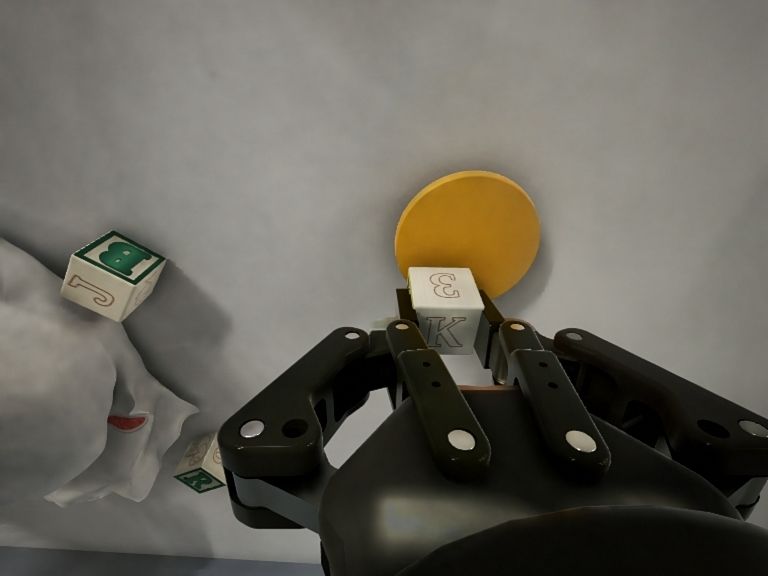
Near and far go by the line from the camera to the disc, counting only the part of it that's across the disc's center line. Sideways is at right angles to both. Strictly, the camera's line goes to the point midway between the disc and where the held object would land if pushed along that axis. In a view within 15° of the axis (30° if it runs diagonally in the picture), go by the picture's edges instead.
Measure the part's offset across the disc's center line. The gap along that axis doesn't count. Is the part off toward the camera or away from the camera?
away from the camera
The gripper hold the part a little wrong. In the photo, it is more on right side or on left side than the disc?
Left side
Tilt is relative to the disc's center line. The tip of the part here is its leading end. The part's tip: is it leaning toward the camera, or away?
toward
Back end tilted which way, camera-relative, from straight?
Away from the camera.
